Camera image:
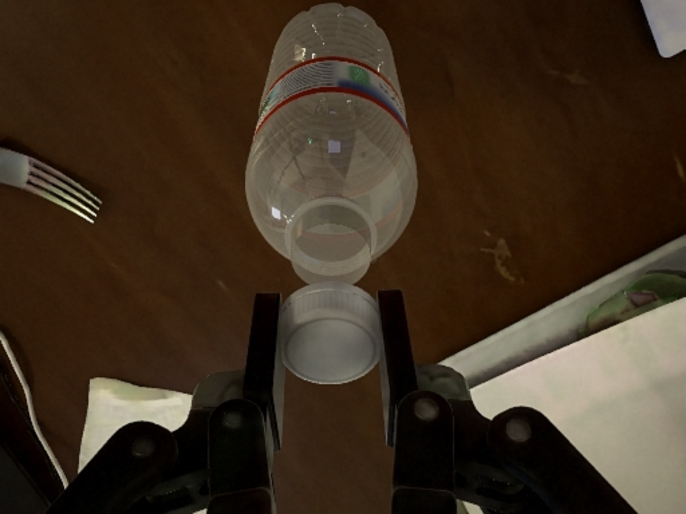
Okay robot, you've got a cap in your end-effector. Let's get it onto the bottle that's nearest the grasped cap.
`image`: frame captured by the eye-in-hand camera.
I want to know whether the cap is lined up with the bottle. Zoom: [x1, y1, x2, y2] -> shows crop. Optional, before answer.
[190, 160, 430, 400]
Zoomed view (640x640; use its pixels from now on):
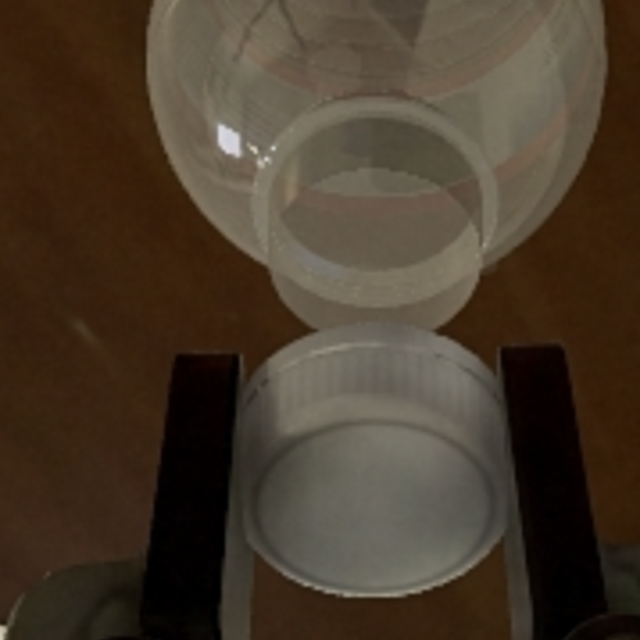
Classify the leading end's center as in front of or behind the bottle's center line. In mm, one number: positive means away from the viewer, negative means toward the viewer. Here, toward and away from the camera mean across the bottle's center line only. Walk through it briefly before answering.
Leading end at (373, 427), bottle at (375, 259)
Gap along the axis ≈ 24.9 mm
Pushed straight on, it lands at (375, 288)
Its miss has a component of 28.8 px away from the viewer
Scale that way ≈ 7.1 px/mm
Offset = 28.8 / 7.1 = 4.1 mm
So: +4.1
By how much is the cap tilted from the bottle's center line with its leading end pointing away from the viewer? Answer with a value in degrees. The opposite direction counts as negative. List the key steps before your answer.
If it were straight, the cap would be seen about 40° from end-on
It's seen about 43° from end-on
Its back end leans 43 - 40 = 3° away from the viewer, so its leading end points toward the viewer
So: -3
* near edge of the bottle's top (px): (376, 167)
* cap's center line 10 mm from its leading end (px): (373, 496)
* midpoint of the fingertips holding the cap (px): (373, 410)
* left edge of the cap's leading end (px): (234, 427)
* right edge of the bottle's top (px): (483, 261)
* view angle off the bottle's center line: 35°
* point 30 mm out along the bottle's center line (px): (373, 429)
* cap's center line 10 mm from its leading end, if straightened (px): (372, 493)
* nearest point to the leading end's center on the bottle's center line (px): (373, 397)
